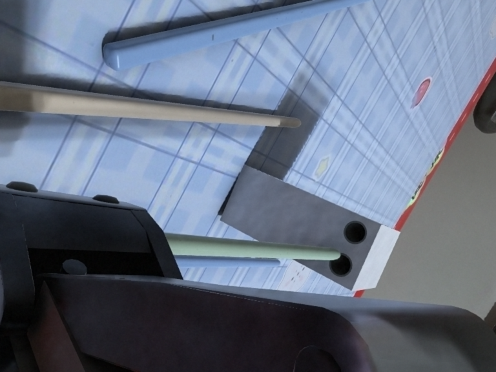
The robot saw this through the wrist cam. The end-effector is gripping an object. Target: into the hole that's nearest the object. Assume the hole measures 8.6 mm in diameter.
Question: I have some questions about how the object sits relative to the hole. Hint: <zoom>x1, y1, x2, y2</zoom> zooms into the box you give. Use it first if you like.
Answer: <zoom>280, 200, 380, 300</zoom>
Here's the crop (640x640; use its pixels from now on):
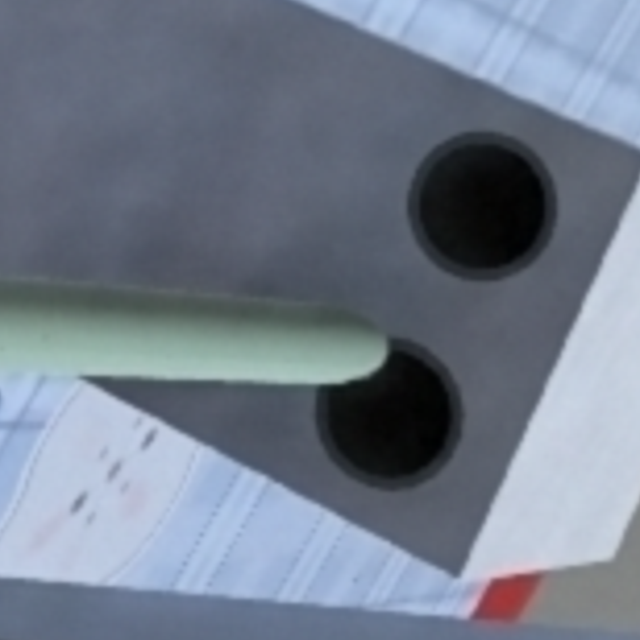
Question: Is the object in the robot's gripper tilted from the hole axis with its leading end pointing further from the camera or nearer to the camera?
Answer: Nearer
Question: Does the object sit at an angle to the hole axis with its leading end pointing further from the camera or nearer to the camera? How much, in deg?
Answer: Nearer, 17.7 degrees
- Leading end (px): [380, 347]
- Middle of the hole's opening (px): [388, 413]
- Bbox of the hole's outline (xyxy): [326, 349, 451, 477]
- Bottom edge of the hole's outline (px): [386, 478]
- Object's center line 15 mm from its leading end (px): [243, 338]
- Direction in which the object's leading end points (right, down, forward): [0.72, 0.14, 0.68]
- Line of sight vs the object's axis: 34.6 degrees
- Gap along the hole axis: 2.0 mm
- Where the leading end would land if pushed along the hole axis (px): [388, 348]
